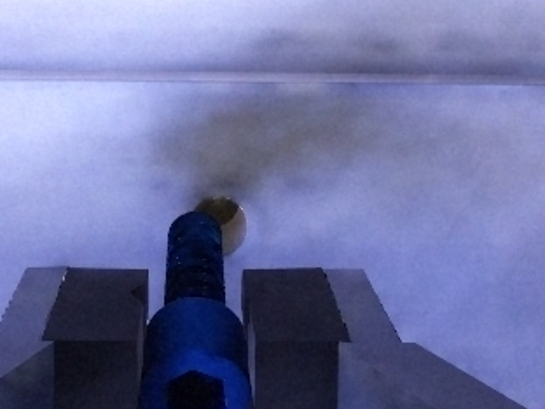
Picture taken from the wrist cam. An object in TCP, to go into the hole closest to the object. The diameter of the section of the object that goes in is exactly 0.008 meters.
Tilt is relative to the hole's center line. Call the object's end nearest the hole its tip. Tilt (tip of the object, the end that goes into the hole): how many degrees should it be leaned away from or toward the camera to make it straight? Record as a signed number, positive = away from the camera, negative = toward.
18°

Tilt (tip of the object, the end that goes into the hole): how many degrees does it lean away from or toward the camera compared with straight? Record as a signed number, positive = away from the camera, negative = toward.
-18°

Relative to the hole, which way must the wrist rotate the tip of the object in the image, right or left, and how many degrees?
Left, 2 degrees

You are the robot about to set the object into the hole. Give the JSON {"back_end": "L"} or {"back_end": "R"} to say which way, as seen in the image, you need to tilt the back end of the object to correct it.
{"back_end": "R"}

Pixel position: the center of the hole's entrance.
(217, 226)

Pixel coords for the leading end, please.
(194, 232)

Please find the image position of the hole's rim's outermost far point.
(220, 256)

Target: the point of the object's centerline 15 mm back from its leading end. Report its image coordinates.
(194, 308)

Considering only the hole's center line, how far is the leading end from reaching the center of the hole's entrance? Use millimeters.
3.5 mm

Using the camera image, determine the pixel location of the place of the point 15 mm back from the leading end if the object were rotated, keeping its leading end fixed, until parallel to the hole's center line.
(196, 272)

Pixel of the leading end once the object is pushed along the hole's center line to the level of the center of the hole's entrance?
(194, 224)

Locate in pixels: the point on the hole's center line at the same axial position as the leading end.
(218, 234)
